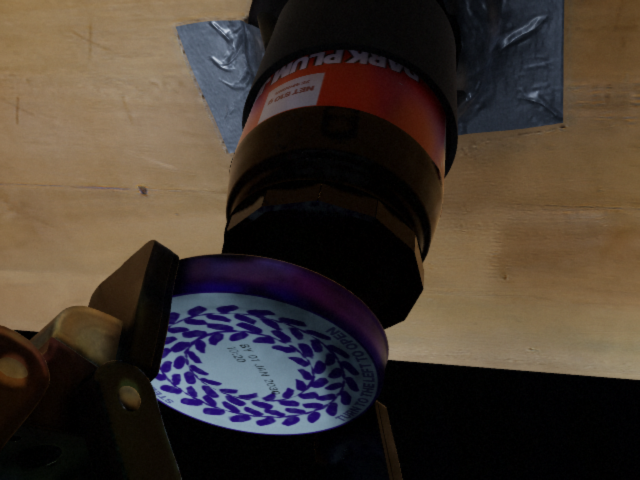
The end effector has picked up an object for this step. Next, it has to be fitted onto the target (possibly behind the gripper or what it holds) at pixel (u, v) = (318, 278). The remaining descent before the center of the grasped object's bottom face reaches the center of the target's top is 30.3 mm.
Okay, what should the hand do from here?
Tilt the object's rear end 2.5 degrees to the left, pivoting on its leading end. Shift the object 12.7 mm to the right and 6.0 mm further from the camera. Then push it straight on.
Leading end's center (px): (255, 341)
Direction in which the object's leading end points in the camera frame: [0.11, -0.72, 0.68]
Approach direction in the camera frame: [0.15, -0.70, 0.70]
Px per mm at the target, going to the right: 3.4
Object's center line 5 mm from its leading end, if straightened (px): (251, 358)
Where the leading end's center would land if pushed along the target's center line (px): (279, 255)
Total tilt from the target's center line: 2.7 degrees
